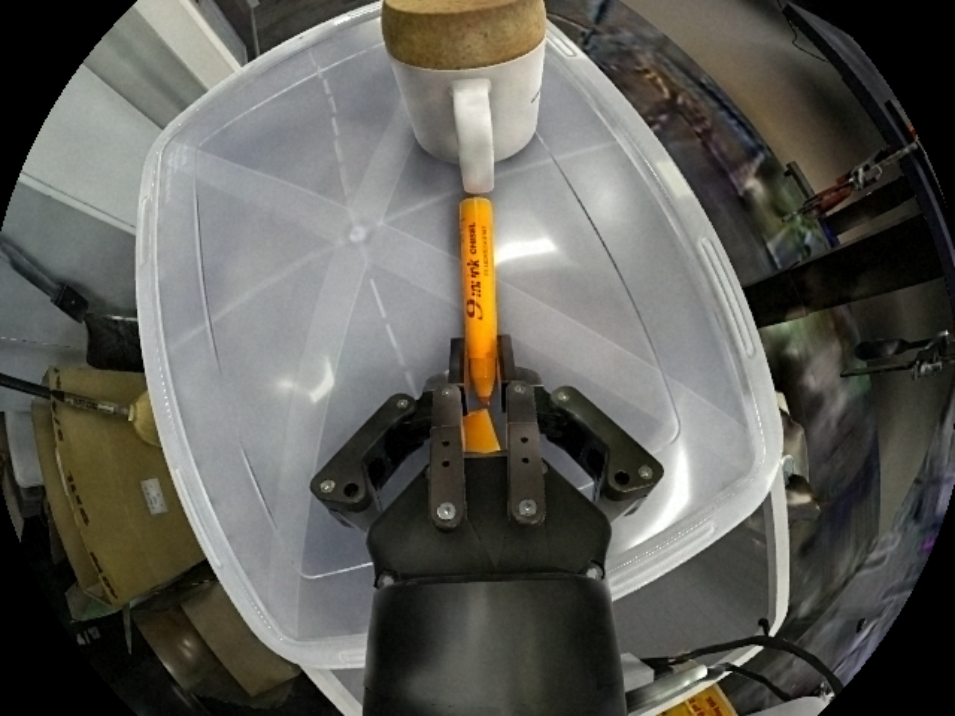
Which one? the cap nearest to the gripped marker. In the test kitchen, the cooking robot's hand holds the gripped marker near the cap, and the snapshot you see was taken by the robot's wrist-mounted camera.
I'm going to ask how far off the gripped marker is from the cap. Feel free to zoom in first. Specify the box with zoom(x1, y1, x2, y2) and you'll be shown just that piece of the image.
zoom(420, 310, 570, 460)
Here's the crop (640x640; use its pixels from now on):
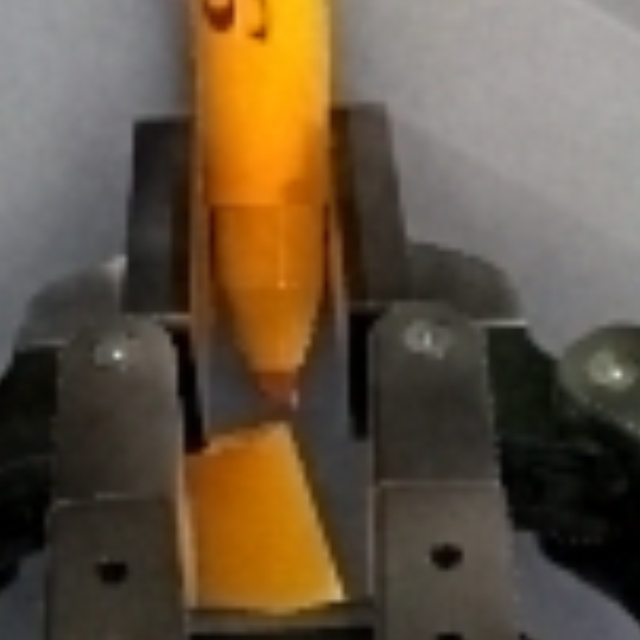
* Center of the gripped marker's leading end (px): [281, 405]
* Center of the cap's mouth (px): [227, 441]
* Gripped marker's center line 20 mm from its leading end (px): [274, 251]
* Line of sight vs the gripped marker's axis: 80.7°
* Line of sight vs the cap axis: 84.3°
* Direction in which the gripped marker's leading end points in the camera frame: [0.04, 1.00, 0.02]
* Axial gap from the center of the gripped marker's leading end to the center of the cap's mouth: 2 mm
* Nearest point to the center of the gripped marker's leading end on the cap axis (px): [222, 423]
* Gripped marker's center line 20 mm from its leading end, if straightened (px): [240, 256]
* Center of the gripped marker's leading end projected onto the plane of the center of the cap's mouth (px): [285, 423]

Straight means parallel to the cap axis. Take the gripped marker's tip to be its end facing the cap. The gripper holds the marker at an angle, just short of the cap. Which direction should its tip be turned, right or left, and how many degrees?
Right, 12.6 degrees

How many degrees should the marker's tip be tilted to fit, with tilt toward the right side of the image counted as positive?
12.6°

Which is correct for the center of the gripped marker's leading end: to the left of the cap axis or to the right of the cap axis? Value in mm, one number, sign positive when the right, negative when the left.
8

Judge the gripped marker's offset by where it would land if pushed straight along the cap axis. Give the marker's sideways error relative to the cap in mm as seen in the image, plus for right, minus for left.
+8 mm
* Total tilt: 13.5°
